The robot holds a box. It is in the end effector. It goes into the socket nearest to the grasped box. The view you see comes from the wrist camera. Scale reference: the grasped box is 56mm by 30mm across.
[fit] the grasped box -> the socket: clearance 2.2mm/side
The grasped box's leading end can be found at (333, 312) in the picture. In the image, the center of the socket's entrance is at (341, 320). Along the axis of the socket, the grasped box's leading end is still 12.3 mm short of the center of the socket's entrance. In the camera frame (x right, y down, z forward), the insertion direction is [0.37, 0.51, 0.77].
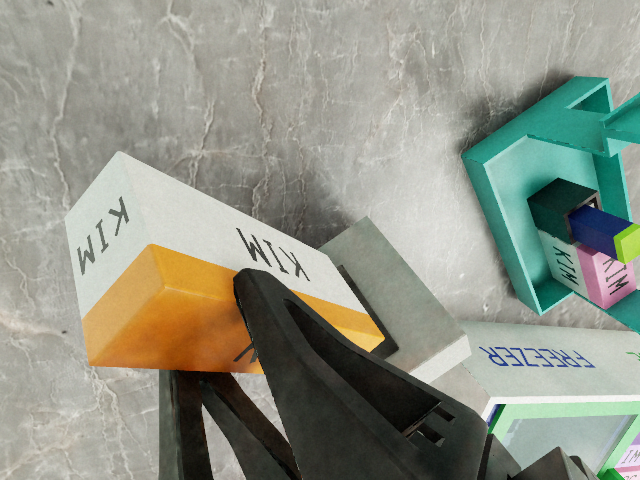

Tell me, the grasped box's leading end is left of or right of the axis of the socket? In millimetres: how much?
0.3 mm left
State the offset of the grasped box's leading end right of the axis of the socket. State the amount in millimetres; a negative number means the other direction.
-0.3
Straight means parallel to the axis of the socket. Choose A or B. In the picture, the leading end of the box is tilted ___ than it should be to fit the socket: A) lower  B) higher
B
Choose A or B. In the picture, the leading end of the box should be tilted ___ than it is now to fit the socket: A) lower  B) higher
A
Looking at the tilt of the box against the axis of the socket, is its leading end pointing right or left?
Right
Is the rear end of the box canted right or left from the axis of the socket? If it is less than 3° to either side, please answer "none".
Left
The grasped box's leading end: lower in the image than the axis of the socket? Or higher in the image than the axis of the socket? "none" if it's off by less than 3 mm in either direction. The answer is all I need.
none
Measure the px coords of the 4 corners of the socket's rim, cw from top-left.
(292, 297), (341, 263), (400, 349), (341, 389)
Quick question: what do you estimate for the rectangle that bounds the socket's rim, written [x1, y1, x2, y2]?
[292, 263, 400, 389]
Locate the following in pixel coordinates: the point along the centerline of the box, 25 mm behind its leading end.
(304, 304)
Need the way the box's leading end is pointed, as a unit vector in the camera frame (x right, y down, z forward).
[0.54, 0.29, 0.79]
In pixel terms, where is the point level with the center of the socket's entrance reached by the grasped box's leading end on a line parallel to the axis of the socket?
(340, 321)
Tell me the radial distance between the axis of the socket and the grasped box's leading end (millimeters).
0.4
